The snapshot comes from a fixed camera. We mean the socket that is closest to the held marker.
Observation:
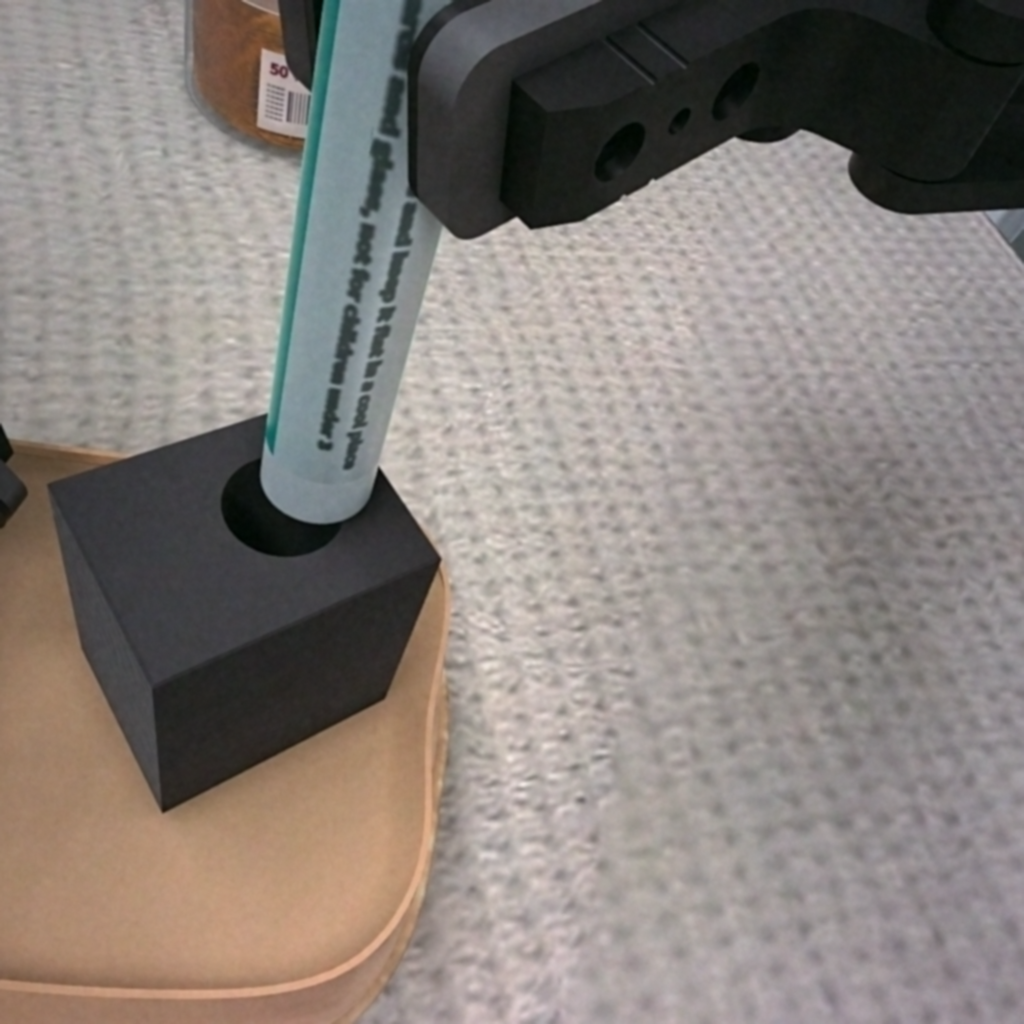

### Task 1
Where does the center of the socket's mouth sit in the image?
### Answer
(284, 504)

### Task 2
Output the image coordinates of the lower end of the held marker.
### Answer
(316, 480)

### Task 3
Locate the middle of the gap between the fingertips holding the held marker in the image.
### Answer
(425, 55)

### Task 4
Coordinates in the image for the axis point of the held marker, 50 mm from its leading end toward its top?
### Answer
(372, 207)

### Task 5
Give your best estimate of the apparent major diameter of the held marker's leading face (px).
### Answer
112 px

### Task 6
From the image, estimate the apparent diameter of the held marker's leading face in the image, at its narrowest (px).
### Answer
85 px

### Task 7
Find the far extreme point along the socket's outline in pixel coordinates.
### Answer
(292, 456)

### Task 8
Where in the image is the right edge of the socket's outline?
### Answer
(345, 513)

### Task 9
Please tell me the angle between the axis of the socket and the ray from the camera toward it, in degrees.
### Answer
34 degrees

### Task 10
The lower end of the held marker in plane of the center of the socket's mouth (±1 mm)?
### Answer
Yes

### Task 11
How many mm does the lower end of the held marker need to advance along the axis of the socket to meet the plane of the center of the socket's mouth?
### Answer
0.8 mm

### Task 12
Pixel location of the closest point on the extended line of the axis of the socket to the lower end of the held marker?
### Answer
(284, 501)

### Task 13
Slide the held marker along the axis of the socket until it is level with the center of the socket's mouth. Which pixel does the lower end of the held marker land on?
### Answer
(316, 483)

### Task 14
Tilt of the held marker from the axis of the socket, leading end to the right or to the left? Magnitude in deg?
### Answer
Left, 1 degree

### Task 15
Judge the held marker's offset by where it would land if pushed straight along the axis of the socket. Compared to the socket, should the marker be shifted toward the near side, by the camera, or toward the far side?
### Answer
Toward the near side, 4.7 mm.

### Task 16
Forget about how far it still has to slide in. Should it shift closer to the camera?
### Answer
Yes

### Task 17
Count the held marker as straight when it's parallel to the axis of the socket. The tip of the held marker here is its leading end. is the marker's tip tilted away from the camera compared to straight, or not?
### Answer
no
